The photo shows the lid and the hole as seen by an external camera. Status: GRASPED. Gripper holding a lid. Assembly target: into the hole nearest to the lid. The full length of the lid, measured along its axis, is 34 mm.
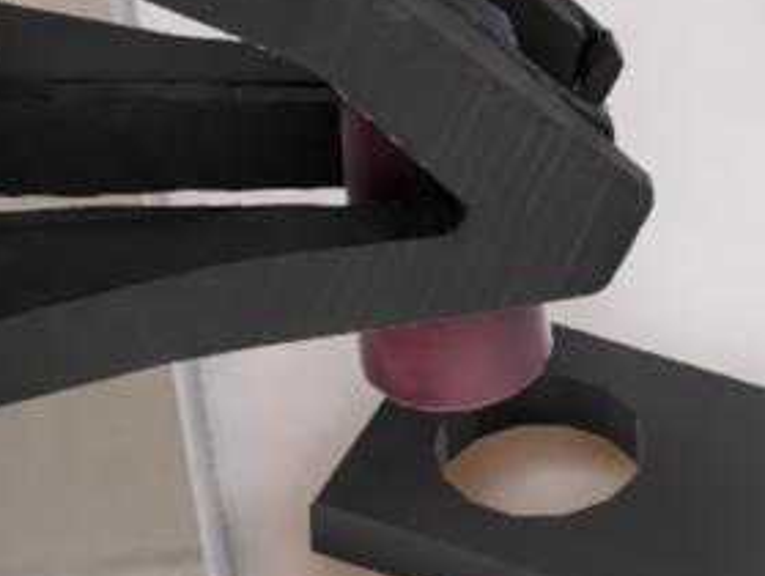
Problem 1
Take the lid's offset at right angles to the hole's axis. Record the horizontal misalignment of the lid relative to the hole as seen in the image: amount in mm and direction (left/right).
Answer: 7.1 mm left
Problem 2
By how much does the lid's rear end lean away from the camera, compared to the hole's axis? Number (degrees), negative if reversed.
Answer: 8
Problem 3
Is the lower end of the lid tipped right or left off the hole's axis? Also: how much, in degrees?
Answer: 4° right
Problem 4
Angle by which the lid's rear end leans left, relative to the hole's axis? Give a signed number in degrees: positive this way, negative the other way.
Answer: 4
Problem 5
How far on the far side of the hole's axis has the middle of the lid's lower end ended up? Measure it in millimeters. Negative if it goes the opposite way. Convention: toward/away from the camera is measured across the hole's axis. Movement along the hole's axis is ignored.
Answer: 2.8
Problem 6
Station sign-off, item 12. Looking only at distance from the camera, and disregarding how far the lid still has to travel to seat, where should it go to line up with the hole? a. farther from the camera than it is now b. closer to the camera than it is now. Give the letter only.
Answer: b
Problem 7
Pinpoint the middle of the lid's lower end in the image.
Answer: [456, 361]
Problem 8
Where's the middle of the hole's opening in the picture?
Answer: [540, 444]
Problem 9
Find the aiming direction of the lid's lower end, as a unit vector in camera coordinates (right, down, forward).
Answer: [0.05, 0.81, 0.59]
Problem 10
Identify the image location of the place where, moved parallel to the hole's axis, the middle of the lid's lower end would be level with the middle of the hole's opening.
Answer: [457, 423]
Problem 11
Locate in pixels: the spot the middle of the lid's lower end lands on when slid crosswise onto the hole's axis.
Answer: [539, 382]
